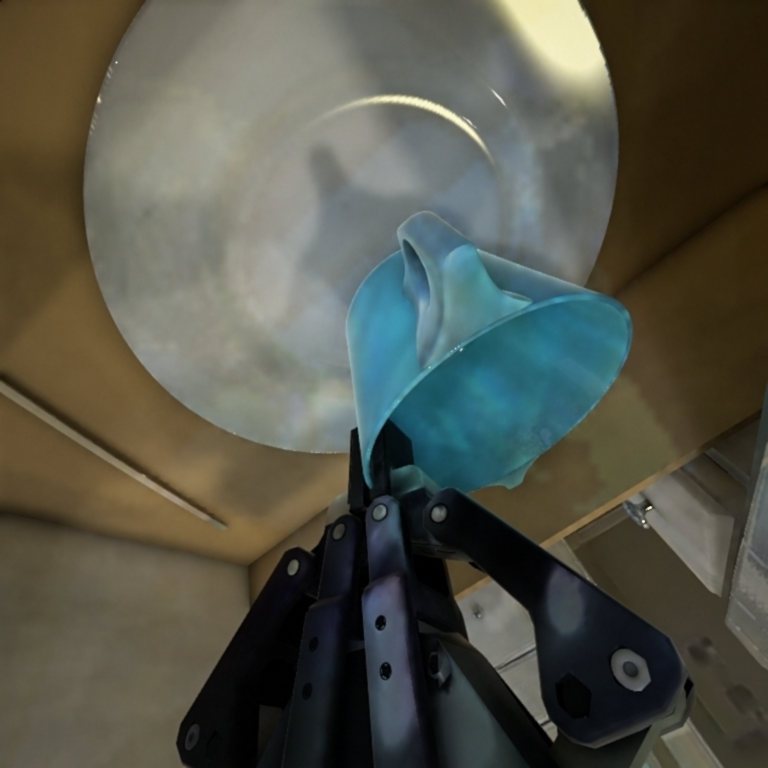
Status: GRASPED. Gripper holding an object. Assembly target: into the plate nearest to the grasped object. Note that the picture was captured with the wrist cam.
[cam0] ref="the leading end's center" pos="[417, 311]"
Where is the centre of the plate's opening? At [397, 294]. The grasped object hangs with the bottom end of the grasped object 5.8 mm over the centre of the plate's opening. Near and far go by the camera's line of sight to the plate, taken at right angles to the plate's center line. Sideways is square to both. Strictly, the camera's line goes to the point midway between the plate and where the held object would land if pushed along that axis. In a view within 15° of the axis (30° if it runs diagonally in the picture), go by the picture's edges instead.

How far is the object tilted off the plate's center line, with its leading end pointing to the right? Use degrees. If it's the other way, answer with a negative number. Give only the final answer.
-1

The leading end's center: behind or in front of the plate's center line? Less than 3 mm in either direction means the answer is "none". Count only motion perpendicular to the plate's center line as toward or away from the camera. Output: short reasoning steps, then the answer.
Leading end at [417, 311], plate at [397, 294]
Gap along the axis ≈ 5.8 mm
Pushed straight in, it lands at [412, 305]
Its miss has a component of 17.9 px away from the viewer
Scale that way ≈ 1.87 px/mm
Offset = 17.9 / 1.87 = 9.6 mm
Answer: Behind

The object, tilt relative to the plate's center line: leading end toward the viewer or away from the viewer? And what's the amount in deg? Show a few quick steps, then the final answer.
If it were straight, the object would be seen about 37° from end-on
It's seen about 45° from end-on
Its back end leans 45 - 37 = 8° away from the viewer, so its leading end points toward the viewer
Answer: 8° toward
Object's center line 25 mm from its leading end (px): [444, 346]
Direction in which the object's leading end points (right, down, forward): [-0.38, -0.68, 0.62]
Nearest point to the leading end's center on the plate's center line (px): [402, 300]
